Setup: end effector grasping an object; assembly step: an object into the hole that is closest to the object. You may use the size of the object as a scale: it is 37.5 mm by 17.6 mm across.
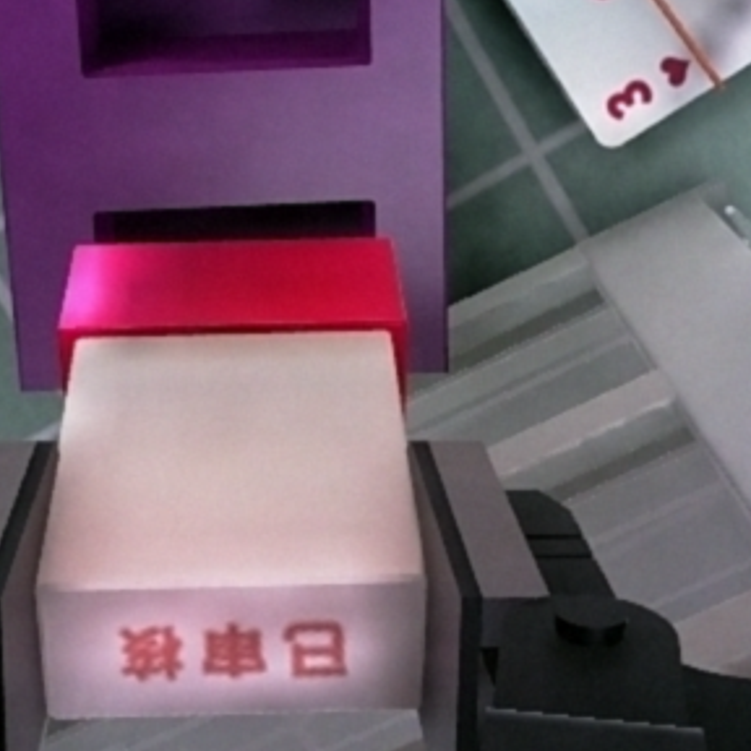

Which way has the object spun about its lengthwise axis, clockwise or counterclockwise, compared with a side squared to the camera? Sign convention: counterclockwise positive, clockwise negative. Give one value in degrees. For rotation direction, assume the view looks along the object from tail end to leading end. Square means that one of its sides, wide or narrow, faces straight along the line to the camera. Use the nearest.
+2
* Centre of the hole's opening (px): [237, 273]
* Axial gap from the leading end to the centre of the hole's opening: 35.8 mm
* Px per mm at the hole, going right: 7.0

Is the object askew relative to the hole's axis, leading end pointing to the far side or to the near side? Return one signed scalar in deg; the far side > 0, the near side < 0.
-9

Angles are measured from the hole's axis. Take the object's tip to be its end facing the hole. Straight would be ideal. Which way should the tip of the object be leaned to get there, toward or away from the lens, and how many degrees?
Away from the lens, 9°

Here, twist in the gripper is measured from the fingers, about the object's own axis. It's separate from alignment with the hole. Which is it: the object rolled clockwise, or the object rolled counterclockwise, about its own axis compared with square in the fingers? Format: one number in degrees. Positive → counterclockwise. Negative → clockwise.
+2
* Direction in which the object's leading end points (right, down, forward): [-0.01, -0.45, 0.89]
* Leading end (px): [235, 305]
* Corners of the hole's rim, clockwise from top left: [92, 212], [375, 199], [378, 332], [102, 345]
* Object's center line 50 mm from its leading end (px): [233, 554]

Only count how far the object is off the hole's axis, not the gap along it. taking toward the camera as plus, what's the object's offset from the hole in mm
+7.2 mm
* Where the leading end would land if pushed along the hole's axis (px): [236, 224]
